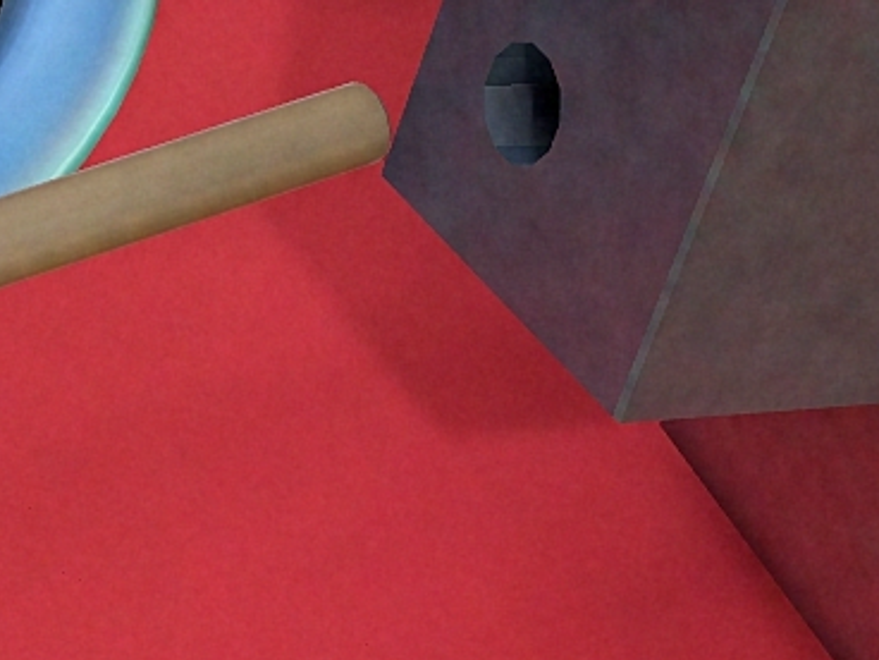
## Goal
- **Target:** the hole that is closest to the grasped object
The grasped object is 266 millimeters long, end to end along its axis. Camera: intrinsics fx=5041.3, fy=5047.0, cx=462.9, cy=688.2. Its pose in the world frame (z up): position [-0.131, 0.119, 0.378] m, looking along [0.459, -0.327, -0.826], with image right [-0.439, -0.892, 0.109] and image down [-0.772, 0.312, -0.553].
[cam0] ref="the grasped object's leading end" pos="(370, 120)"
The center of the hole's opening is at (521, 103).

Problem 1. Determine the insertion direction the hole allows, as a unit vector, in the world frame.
[0.00, -0.93, -0.36]
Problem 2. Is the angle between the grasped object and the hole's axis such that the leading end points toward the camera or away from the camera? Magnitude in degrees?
Toward, 4 degrees
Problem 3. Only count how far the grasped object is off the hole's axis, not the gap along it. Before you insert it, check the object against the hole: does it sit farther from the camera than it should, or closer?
Farther
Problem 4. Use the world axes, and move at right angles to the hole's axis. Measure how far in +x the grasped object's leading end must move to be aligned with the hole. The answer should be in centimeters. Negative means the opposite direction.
-0.54
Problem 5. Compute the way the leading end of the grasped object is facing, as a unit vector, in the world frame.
[0.12, -0.98, -0.14]
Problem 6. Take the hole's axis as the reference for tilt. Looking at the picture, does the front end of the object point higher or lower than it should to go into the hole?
higher
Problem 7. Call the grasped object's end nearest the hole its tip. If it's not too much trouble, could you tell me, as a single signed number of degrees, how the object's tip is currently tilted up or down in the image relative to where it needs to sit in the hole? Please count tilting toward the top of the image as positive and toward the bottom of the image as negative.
+14°
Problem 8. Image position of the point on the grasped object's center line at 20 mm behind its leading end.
(164, 188)
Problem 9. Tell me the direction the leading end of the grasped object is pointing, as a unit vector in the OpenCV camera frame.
[0.81, -0.32, 0.50]
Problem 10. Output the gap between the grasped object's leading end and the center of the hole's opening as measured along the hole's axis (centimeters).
0.87 cm
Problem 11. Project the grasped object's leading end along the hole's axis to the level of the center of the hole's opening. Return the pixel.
(455, 118)
